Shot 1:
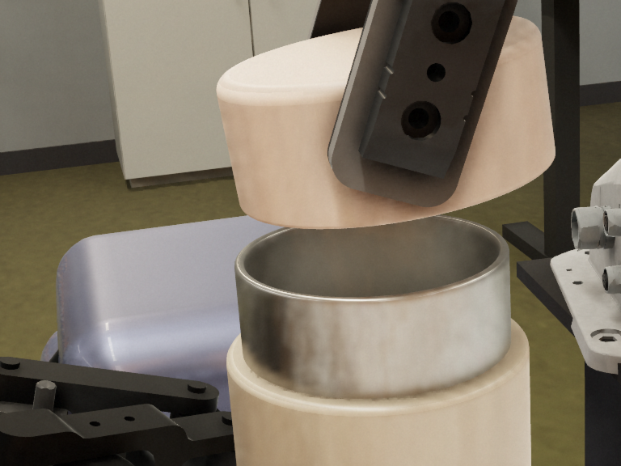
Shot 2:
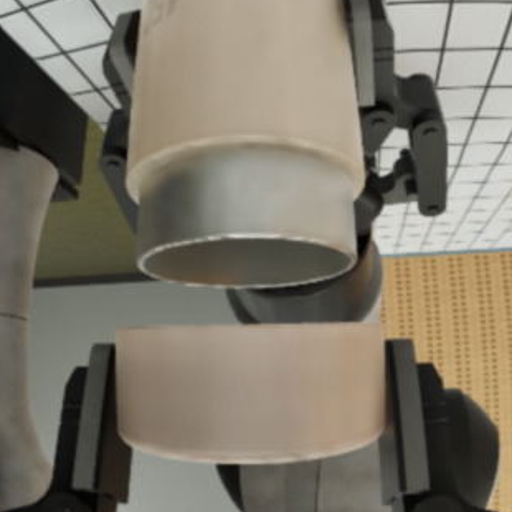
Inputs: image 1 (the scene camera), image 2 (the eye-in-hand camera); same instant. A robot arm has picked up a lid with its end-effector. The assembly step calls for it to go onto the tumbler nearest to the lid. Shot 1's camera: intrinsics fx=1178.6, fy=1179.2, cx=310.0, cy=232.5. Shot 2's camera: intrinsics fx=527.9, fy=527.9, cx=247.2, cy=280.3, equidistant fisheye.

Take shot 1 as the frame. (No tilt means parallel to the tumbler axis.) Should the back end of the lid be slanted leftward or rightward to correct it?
It should be slanted rightward.

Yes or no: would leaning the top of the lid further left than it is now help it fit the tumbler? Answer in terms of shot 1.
no

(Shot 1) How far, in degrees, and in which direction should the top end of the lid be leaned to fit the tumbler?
6.3° to the right

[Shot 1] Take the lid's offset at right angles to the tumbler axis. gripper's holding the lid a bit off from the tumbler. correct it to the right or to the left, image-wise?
to the left

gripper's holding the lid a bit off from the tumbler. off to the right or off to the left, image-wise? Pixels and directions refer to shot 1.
to the right
